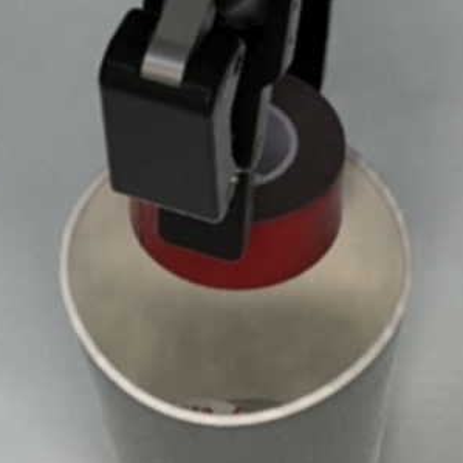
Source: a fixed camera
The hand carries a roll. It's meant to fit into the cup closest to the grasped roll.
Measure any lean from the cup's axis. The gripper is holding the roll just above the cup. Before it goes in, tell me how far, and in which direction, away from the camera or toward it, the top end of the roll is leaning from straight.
10 degrees, away from the camera
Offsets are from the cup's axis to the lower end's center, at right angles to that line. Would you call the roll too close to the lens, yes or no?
No
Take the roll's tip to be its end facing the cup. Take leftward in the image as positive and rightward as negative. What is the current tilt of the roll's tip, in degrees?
3°
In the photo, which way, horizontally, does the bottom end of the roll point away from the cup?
Left
